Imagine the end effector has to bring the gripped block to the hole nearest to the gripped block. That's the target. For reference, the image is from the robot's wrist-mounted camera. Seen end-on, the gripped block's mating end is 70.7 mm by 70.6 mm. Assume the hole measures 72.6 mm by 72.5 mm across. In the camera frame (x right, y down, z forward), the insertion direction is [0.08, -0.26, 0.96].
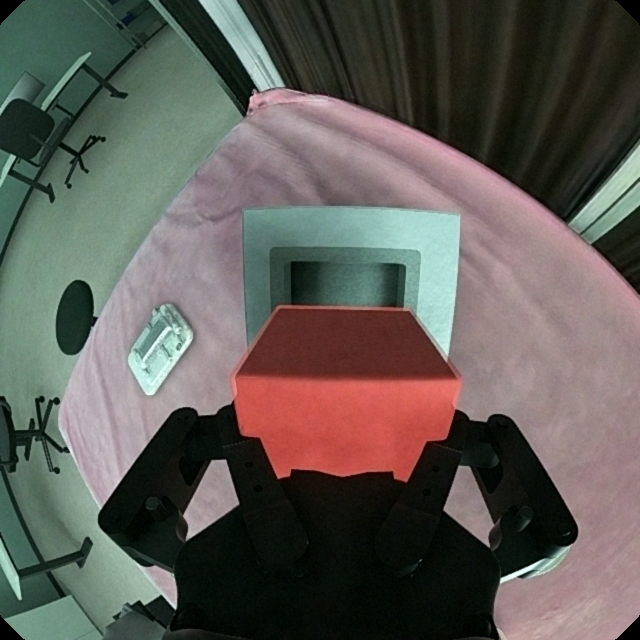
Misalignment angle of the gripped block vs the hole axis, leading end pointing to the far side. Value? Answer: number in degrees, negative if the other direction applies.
-4

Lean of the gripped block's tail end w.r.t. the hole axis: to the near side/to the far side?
far side

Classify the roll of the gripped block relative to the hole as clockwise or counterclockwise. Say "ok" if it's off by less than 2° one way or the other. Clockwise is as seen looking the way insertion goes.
ok

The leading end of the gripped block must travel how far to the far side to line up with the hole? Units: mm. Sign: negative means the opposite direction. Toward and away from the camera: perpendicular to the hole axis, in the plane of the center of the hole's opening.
-18.7

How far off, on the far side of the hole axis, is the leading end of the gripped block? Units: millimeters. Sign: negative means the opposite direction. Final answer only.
18.7

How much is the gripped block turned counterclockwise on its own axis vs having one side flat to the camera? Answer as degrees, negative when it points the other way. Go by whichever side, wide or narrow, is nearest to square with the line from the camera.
-1
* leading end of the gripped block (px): (342, 367)
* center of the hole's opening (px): (343, 321)
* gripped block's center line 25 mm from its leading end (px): (342, 392)
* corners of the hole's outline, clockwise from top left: (283, 261), (406, 263), (397, 376), (286, 373)
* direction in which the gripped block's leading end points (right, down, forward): [0.07, -0.33, 0.94]
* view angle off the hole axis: 16°
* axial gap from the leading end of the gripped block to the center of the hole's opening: 25.7 mm
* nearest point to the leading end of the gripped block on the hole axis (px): (343, 334)
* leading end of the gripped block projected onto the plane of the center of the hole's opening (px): (343, 350)
